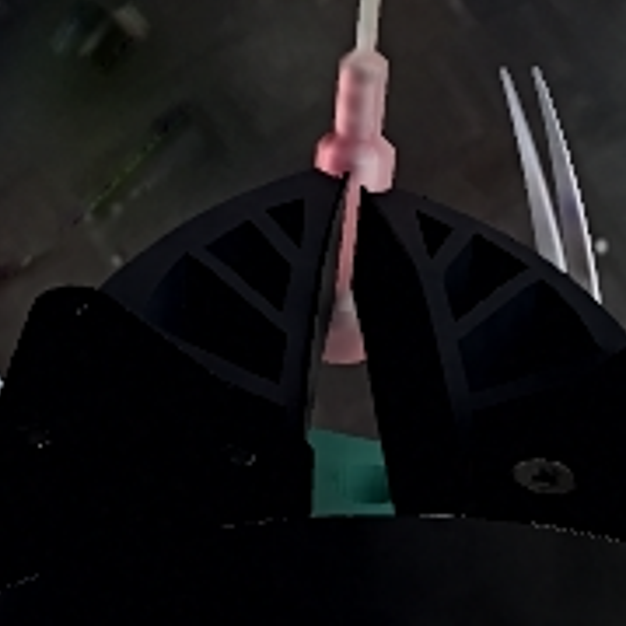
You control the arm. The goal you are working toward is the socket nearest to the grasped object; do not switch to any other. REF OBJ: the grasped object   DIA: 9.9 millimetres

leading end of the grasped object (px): (337, 345)
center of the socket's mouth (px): (368, 483)
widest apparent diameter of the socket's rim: 75 px
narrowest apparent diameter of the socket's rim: 41 px
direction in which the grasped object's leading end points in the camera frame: [-0.09, 0.95, 0.29]
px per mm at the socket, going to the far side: 3.7
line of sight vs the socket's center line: 56 degrees
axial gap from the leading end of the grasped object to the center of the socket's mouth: 25 mm
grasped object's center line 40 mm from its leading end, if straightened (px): (356, 62)
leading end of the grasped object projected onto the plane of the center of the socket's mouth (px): (328, 494)
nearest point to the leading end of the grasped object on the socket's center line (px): (380, 336)

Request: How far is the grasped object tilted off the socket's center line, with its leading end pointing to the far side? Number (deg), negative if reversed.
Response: 0

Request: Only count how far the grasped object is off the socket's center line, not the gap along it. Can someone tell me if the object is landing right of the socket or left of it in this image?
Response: It's landing left of it.

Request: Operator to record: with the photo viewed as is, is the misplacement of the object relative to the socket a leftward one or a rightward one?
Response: Leftward

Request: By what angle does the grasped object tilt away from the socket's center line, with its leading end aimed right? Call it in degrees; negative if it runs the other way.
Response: -1

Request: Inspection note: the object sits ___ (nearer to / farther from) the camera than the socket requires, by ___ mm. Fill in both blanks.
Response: Nearer to, 4 mm

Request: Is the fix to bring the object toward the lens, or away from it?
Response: Away from the lens, 4 mm.
